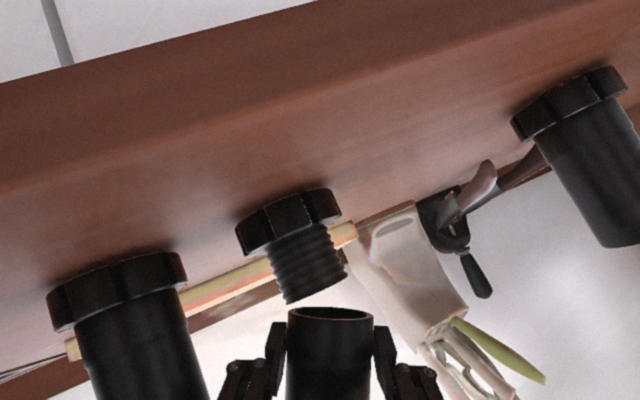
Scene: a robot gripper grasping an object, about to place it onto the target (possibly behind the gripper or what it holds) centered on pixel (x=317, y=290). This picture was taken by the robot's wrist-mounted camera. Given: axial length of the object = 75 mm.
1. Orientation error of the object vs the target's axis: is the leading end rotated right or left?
right

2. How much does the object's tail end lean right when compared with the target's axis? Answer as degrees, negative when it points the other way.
-26
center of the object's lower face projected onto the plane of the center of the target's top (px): [320, 289]
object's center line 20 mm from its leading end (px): [328, 354]
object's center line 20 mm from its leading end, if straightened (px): [347, 351]

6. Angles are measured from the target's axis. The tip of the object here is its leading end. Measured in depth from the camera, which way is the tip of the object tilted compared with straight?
Toward the camera

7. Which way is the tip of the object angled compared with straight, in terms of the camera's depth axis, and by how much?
Toward the camera, 2°
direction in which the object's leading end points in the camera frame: [0.05, -0.98, 0.17]

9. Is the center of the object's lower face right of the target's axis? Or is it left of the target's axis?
right

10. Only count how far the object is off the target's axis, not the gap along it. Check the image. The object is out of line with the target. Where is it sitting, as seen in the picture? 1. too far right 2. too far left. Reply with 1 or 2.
1
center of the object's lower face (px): [330, 312]
